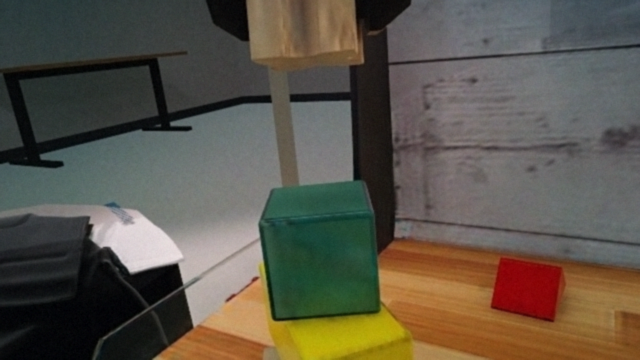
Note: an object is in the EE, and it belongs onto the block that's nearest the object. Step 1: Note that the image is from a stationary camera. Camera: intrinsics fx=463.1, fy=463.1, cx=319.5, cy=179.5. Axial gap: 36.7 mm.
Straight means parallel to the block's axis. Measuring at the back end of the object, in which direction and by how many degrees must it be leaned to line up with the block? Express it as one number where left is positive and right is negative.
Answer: +2°
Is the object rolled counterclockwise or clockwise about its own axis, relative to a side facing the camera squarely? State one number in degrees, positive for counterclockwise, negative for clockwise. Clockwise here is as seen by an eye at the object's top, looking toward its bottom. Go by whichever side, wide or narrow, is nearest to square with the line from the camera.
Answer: -10
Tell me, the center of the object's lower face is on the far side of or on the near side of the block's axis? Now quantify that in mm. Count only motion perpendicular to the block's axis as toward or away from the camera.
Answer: 2.3 mm to the near side
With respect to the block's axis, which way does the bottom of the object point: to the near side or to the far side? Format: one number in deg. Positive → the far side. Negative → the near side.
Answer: -10
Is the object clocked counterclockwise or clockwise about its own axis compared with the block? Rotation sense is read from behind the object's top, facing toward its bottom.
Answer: clockwise
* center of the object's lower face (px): (312, 62)
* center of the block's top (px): (316, 197)
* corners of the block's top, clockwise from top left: (270, 187), (365, 178), (374, 211), (256, 221)
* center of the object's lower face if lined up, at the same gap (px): (301, 63)
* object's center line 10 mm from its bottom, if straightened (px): (307, 21)
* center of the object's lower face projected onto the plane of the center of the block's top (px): (326, 199)
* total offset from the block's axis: 3.5 mm
